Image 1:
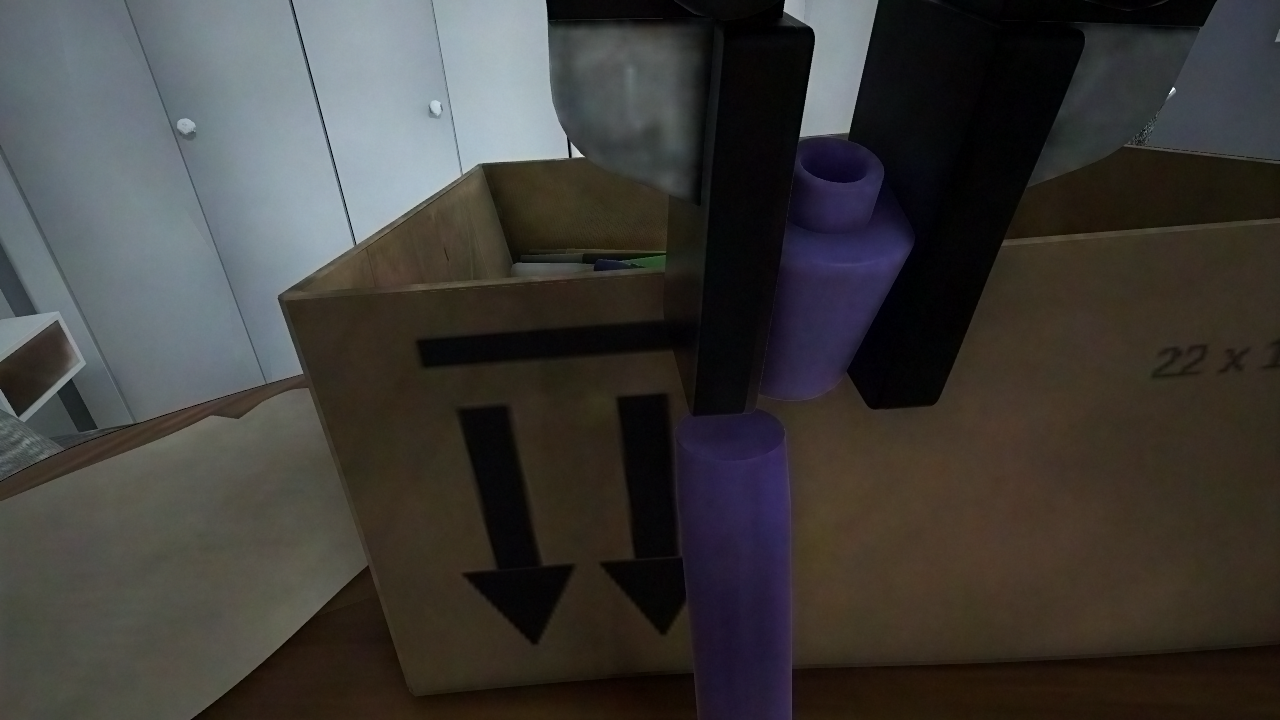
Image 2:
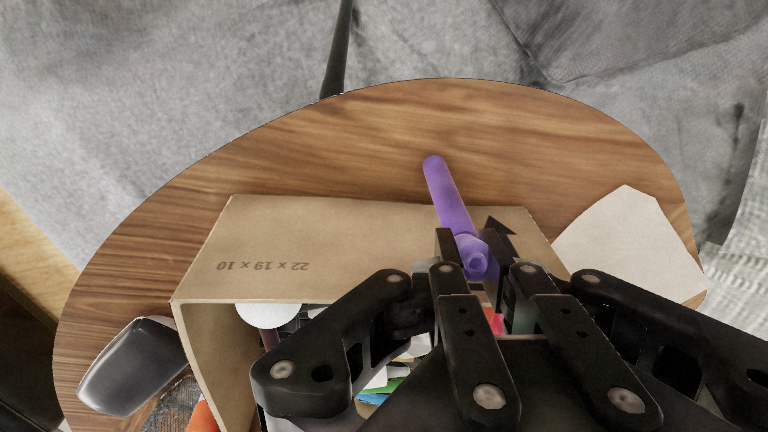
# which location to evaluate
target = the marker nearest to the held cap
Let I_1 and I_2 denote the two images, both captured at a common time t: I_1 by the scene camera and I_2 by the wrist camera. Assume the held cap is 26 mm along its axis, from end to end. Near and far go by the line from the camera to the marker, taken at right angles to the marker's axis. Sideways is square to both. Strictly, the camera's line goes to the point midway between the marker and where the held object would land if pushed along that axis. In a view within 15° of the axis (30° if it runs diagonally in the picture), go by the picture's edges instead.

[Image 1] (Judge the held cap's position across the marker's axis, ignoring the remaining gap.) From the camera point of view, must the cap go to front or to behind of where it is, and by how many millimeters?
To behind, 7.1 mm

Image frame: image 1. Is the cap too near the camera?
Yes

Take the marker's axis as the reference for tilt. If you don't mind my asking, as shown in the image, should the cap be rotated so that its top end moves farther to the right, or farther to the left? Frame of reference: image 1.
Its top end should move 10° farther to the left.

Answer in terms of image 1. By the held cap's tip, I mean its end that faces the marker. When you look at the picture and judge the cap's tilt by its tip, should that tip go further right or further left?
The tip should go further right.

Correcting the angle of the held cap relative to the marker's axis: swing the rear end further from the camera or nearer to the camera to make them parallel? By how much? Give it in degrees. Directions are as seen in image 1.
Further, 24°

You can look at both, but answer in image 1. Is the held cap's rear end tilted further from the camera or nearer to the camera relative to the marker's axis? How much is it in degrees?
Nearer, 24°
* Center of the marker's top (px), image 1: (729, 429)
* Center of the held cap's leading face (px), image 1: (779, 351)
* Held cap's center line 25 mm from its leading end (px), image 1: (835, 169)
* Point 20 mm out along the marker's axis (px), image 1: (726, 296)
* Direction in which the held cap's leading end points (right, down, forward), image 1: [-0.03, 0.65, 0.76]
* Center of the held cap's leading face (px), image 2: (463, 249)
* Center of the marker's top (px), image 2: (463, 242)
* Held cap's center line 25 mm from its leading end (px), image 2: (475, 264)
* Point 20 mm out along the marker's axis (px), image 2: (473, 269)
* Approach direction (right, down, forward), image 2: [-0.04, -0.57, 0.82]
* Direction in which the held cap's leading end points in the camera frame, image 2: [0.03, -0.16, 0.99]
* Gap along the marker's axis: 15.3 mm
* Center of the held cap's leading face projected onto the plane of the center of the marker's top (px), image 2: (457, 230)
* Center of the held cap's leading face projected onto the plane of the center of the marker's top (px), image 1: (778, 458)
